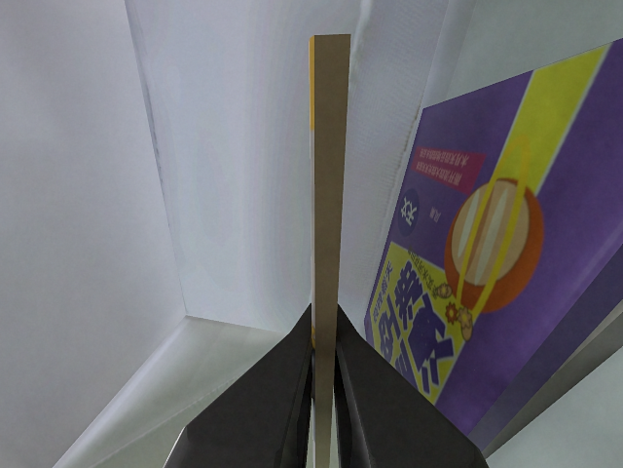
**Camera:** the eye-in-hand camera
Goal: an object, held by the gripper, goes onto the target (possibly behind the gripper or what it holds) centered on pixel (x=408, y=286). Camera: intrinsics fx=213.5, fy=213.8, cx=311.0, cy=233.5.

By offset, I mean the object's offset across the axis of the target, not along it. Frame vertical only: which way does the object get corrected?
Toward the top
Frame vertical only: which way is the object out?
Toward the bottom
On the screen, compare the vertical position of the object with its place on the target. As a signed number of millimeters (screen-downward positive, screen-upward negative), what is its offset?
+3.3 mm
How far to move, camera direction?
12.5 mm toward the camera.
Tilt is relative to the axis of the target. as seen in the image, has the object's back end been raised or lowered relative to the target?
it's been lowered.
